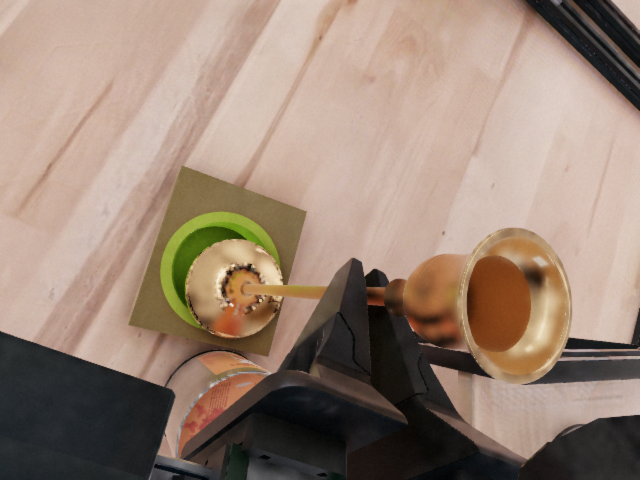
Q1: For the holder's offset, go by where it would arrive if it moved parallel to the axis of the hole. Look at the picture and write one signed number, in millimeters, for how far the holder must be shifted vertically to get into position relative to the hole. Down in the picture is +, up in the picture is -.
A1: -11.6 mm
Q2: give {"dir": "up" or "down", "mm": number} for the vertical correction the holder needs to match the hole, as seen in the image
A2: {"dir": "up", "mm": 11.6}
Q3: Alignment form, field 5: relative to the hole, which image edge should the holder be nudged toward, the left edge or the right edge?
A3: Left edge
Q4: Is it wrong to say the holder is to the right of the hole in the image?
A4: No
